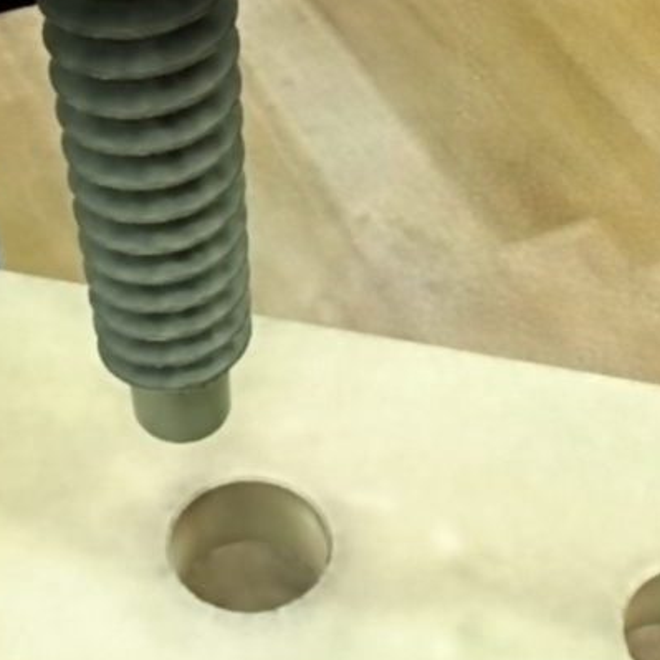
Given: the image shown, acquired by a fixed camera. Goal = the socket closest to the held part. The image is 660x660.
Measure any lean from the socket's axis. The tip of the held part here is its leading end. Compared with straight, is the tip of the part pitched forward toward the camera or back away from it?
The tip is pitched forward toward the camera.

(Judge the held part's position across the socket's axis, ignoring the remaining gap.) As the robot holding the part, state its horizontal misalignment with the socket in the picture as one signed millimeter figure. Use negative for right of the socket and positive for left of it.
+5 mm

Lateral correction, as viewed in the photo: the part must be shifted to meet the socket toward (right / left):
Right
